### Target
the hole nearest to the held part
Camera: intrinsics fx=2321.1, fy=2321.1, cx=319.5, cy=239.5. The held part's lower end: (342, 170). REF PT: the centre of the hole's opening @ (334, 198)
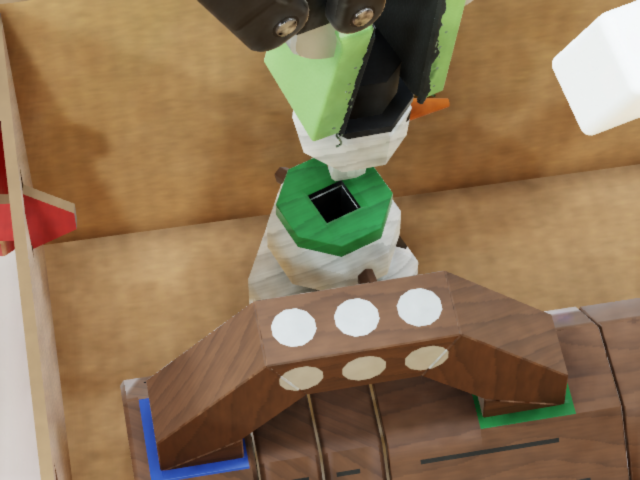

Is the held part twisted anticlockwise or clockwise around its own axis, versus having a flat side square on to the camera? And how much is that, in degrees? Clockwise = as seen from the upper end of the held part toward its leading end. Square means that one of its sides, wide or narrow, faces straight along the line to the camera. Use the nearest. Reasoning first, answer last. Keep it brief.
Across its leading end, its midline runs from (328, 172) to (356, 167)
Square to the camera, that would run from (328, 168) to (357, 172)
So it's rolled about 23° anticlockwise
Answer: Anticlockwise, 23 deg

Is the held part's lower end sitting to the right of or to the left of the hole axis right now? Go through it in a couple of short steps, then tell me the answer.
Leading end at (342, 170), hole at (334, 198)
Gap along the axis ≈ 0.7 mm
Pushed straight in, it lands at (342, 172)
Its miss has a component of 8.2 px to the right
Scale that way ≈ 4.35 px/mm
Offset = 8.2 / 4.35 = 1.9 mm
Answer: Right

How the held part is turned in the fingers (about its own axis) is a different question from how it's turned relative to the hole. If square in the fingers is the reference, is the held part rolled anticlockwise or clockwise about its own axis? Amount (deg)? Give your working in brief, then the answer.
Across its leading end, its midline runs from (328, 172) to (356, 167)
Square in the fingers, that would run from (330, 175) to (355, 165)
So it's rolled about 14° clockwise
Answer: Clockwise, 14 deg

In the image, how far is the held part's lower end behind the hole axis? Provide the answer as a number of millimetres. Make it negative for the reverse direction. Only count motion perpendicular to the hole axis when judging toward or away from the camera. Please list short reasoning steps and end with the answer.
Leading end at (342, 170), hole at (334, 198)
Gap along the axis ≈ 0.7 mm
Pushed straight in, it lands at (342, 172)
Its miss has a component of 26.1 px away from the viewer
Scale that way ≈ 3.54 px/mm
Offset = 26.1 / 3.54 = 7.4 mm
Answer: 7.4

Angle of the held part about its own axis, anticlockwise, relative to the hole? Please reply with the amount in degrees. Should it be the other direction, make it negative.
-14

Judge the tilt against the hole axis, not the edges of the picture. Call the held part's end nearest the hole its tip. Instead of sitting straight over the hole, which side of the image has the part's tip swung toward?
Left
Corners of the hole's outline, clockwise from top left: (303, 191), (342, 173), (365, 205), (325, 223)
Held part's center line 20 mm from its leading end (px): (350, 118)
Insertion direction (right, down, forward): [0.00, 0.56, 0.83]
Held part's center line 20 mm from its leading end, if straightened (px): (343, 117)
